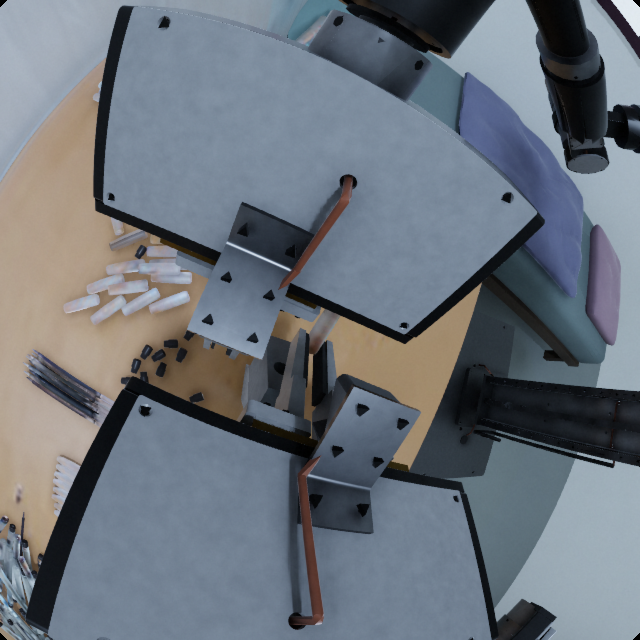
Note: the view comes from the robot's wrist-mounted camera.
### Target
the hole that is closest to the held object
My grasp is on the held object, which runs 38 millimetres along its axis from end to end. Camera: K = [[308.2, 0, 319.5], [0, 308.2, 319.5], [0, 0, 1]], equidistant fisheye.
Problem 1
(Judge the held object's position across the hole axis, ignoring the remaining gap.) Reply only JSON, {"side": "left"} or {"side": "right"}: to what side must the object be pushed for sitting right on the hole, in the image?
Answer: {"side": "left"}

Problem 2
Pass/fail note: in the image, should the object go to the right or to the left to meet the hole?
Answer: To the left

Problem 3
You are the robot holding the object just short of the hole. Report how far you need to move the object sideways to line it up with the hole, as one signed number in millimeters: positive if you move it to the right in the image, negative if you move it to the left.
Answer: -8.5 mm

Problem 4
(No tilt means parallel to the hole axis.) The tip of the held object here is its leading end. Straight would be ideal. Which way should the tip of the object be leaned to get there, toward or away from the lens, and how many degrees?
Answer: Away from the lens, 7°

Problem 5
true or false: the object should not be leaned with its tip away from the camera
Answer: false

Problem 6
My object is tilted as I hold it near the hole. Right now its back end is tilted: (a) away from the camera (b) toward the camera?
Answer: a
